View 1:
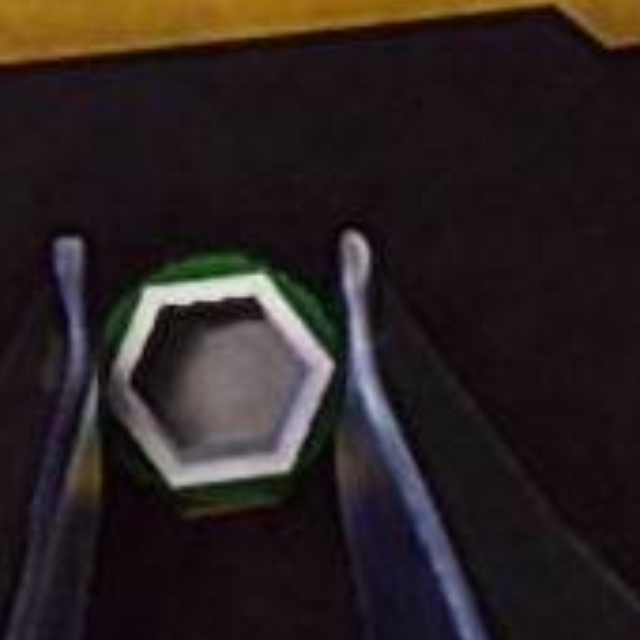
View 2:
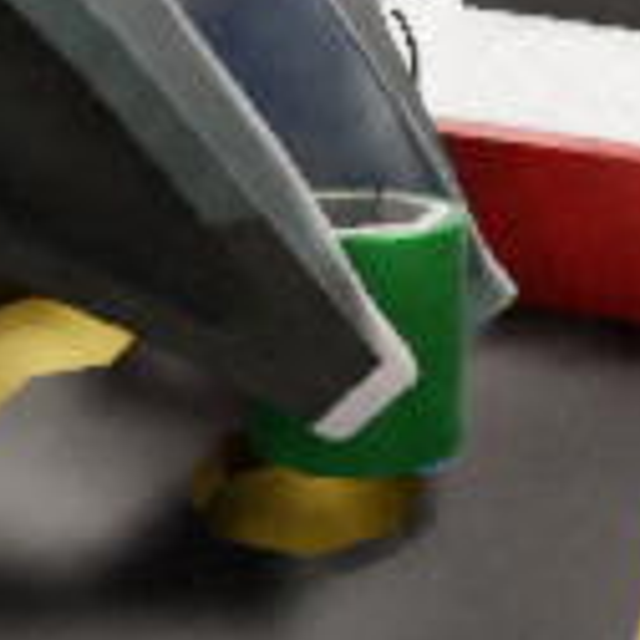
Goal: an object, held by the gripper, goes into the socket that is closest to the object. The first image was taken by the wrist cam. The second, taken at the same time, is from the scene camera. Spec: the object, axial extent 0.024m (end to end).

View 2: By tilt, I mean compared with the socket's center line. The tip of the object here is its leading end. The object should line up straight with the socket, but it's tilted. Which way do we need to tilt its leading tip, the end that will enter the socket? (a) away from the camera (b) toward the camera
a
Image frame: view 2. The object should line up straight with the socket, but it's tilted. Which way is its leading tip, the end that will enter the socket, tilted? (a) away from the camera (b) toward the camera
b
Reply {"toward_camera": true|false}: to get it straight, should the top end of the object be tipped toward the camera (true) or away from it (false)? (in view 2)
{"toward_camera": true}
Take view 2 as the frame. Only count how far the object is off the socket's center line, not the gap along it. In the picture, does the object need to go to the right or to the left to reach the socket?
It needs to go to the left.
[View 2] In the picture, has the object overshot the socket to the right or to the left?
It has overshot to the right.
